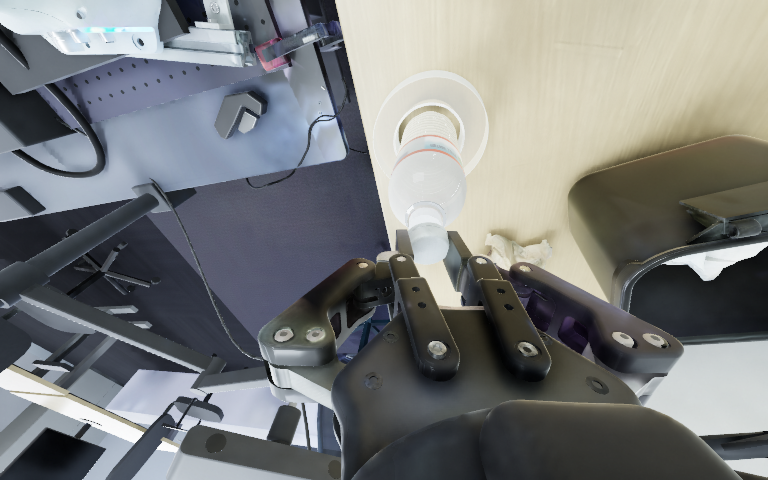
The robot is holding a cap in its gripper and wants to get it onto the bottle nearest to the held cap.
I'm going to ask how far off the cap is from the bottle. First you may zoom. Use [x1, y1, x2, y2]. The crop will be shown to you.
[370, 180, 470, 280]
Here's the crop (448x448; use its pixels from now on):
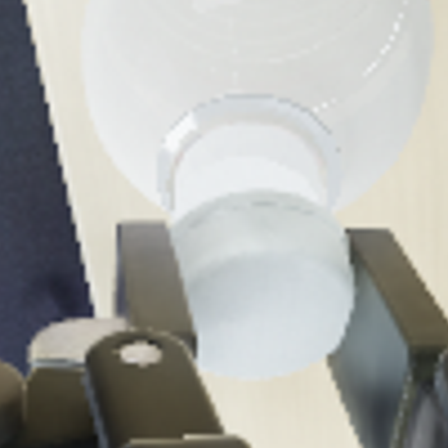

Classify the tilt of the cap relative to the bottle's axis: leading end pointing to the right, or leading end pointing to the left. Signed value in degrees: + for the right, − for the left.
-8

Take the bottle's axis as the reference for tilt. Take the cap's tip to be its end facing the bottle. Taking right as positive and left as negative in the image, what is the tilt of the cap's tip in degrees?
-8°

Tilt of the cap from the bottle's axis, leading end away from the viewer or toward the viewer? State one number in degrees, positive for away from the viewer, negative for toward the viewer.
-6

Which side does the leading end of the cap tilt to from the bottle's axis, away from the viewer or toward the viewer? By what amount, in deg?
toward, 6°

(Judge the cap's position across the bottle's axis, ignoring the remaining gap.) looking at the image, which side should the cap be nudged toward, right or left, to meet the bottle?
left

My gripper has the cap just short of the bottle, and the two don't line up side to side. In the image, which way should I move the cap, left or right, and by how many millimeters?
Left, 1 mm
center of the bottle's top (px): (245, 218)
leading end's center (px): (251, 262)
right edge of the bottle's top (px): (321, 221)
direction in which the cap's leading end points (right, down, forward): [0.01, -0.70, 0.72]
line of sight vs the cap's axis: 45°
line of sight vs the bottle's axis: 36°
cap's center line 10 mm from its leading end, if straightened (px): (249, 306)
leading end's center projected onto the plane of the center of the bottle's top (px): (252, 226)
